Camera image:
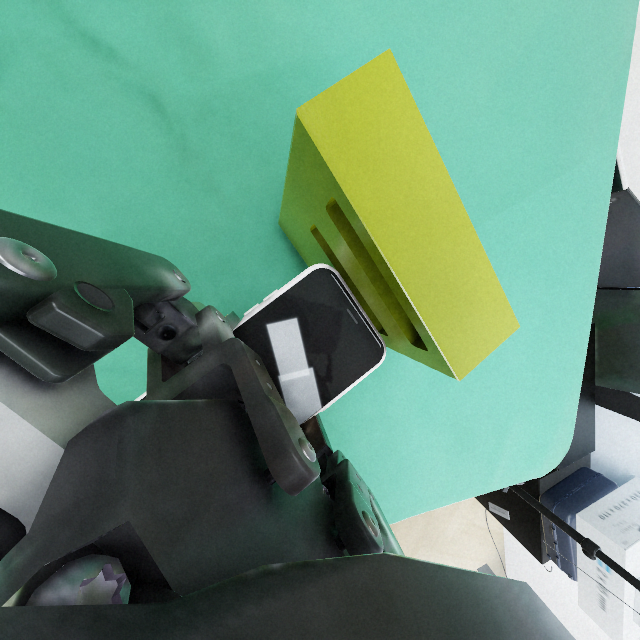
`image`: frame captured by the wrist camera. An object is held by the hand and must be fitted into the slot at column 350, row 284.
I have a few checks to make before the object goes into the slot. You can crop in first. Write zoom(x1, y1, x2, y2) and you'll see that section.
zoom(180, 130, 450, 400)
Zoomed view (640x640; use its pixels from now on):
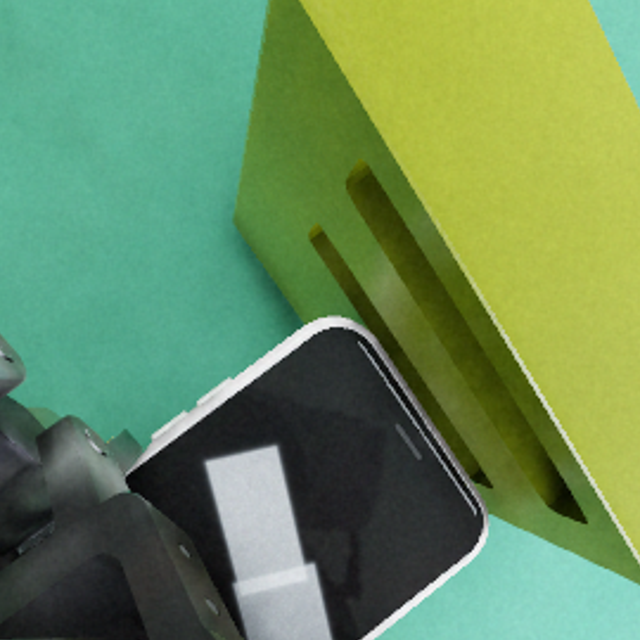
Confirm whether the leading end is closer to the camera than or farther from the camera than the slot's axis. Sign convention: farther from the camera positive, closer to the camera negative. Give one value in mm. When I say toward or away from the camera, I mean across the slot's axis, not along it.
5.7
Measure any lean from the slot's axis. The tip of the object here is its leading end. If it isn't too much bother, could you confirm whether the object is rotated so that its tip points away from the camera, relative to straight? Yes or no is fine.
No
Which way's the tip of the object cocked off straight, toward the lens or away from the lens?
Toward
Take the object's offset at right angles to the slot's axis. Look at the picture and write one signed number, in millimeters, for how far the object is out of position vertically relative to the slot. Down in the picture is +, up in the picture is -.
+14.2 mm
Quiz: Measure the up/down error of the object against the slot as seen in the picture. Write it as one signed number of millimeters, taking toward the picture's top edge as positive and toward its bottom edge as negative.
-14.2 mm
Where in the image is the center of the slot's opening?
(403, 366)
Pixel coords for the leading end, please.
(427, 419)
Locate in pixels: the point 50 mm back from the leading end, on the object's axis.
(271, 539)
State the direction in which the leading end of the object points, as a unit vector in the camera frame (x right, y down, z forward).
[0.79, -0.60, 0.06]
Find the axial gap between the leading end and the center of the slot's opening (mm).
2.0 mm
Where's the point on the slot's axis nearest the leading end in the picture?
(397, 371)
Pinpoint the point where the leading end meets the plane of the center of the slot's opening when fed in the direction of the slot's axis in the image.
(433, 415)
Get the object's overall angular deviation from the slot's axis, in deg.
3 degrees
